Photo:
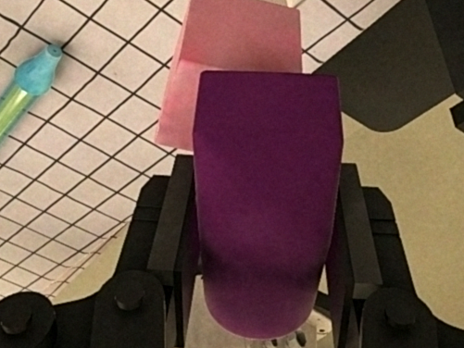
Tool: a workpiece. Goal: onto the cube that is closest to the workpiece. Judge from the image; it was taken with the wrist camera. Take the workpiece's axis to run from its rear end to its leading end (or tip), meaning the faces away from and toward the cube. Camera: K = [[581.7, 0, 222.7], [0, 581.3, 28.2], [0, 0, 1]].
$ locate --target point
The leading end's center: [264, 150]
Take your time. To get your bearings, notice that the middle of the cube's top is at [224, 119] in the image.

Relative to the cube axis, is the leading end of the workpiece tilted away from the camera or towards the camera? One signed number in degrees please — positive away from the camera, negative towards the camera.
-4
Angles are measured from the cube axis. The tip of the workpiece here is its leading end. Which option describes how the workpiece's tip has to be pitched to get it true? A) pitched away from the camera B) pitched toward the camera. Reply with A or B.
A
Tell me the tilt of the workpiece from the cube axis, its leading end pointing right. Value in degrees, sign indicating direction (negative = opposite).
1
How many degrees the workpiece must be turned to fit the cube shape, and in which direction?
15° clockwise
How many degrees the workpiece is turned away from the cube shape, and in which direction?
15° counterclockwise
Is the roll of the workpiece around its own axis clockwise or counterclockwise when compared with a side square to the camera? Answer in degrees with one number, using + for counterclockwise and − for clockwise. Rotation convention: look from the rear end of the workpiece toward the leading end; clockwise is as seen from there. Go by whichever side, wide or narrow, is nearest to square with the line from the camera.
-1
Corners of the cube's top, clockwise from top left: [177, 60], [305, 90], [264, 169], [152, 145]
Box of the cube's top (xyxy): [152, 60, 305, 169]
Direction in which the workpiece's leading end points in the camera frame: [0.08, -0.70, 0.71]
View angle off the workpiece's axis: 56 degrees
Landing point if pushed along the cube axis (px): [264, 121]
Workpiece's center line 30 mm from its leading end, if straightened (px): [262, 259]
